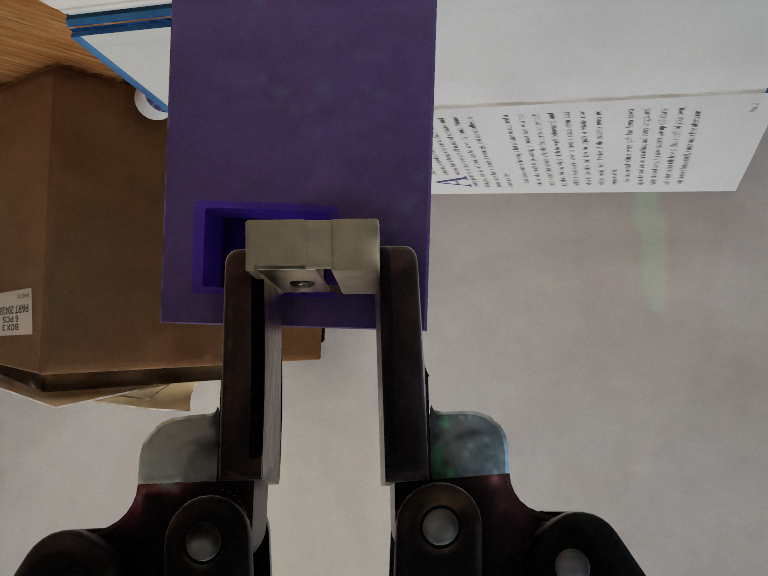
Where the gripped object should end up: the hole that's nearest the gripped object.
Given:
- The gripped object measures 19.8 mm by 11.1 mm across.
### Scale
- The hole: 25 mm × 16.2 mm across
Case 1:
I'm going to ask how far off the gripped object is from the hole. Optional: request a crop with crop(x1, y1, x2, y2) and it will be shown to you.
crop(120, 20, 510, 410)
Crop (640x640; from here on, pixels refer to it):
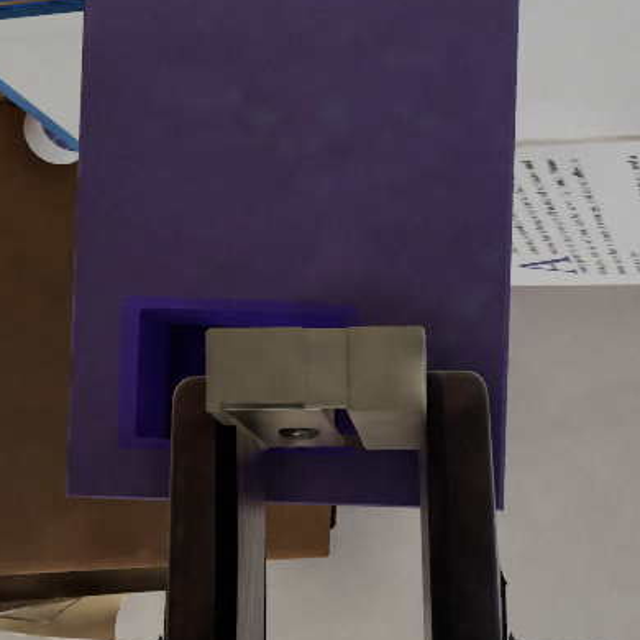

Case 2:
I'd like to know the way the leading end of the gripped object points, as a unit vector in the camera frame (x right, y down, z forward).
[0.00, 0.01, 1.00]

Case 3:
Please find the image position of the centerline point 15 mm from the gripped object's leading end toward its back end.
(329, 396)

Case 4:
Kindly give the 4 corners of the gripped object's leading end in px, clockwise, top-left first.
(255, 355), (426, 354), (427, 449), (256, 451)

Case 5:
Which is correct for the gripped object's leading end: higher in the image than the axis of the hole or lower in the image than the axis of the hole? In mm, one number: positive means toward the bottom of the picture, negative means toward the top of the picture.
3.7

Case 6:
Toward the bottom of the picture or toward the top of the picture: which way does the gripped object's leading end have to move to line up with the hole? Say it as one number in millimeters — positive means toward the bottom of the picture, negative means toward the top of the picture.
-3.7

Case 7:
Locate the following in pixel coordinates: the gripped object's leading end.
(341, 402)

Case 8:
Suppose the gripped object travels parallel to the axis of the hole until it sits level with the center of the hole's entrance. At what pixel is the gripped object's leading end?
(345, 406)

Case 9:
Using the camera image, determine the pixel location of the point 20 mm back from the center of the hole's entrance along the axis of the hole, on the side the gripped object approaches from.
(210, 363)

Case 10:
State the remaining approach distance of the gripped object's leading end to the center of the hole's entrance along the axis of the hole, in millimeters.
Unclear when looking along the axis: roughly 1 to 16 mm. A look from the side would help.

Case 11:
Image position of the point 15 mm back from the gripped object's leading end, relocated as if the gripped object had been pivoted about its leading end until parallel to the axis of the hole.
(332, 395)

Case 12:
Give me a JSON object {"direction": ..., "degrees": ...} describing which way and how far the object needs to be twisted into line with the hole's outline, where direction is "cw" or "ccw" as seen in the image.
{"direction": "cw", "degrees": 2}

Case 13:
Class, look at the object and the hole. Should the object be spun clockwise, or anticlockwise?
clockwise

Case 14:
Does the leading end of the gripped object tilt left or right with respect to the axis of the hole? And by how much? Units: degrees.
1° right

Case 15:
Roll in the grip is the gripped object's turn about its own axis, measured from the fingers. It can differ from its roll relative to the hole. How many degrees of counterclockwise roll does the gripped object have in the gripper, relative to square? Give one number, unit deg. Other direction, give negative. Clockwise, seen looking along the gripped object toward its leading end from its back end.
-1

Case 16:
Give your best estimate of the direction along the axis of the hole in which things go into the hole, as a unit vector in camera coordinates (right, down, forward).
[-0.02, 0.01, 1.00]

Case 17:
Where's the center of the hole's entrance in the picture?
(238, 376)
